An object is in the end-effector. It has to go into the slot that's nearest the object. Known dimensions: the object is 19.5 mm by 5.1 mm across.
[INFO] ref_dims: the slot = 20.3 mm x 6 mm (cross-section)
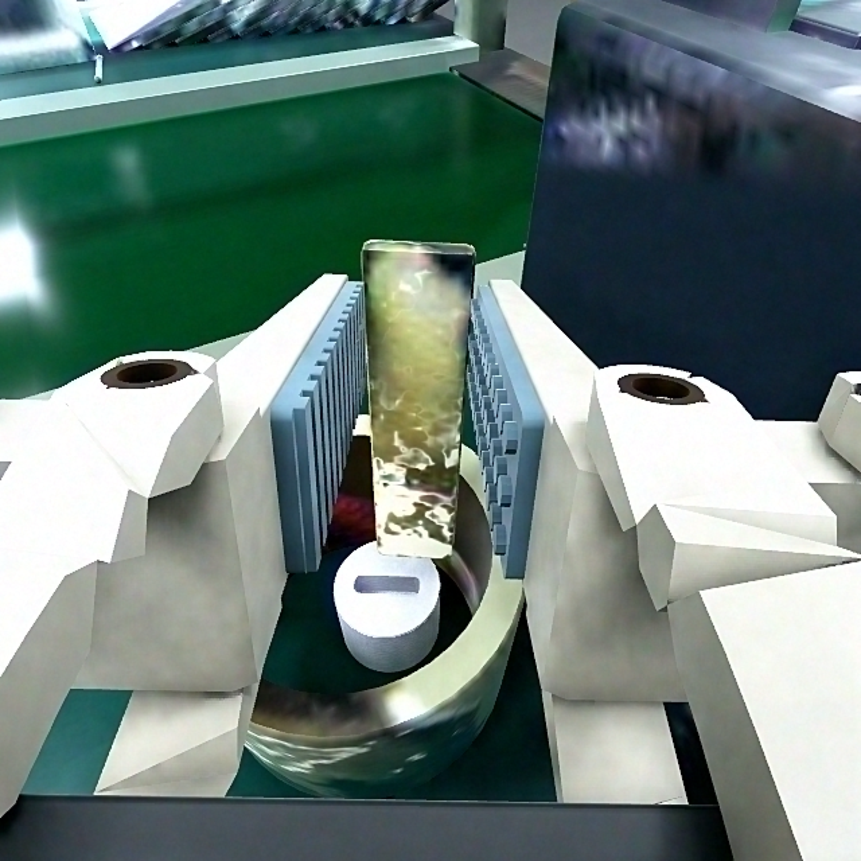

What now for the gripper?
Swing the object's top 8° towards the camera, pivoting on its leading end. Move the object 8 mm left and 8 mm away from the camera. Then slide it straight in.
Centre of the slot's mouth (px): (387, 584)
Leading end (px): (415, 552)
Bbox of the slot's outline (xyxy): [353, 575, 420, 594]
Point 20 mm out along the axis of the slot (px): (383, 550)
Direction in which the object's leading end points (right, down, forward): [-0.02, 0.77, 0.64]
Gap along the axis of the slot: 31 mm
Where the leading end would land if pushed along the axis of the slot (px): (416, 606)
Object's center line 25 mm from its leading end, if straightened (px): (413, 494)
